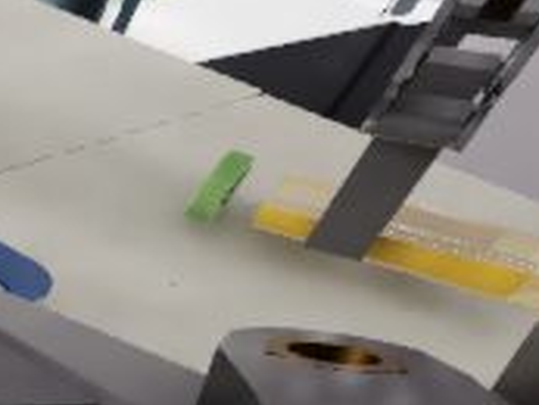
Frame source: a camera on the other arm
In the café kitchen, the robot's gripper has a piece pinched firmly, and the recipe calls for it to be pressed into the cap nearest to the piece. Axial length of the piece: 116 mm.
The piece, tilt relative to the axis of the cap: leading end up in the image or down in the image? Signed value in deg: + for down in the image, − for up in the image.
4
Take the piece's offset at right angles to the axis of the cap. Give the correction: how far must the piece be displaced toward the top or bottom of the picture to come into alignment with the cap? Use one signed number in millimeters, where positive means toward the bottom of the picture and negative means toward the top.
+2.5 mm
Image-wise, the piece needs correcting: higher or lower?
Lower
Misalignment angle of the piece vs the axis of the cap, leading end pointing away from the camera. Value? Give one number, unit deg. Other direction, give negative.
1
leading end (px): (268, 198)
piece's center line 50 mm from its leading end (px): (390, 232)
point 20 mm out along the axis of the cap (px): (273, 206)
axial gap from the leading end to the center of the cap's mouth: 15.8 mm
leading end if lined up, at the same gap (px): (264, 203)
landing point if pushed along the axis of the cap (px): (235, 186)
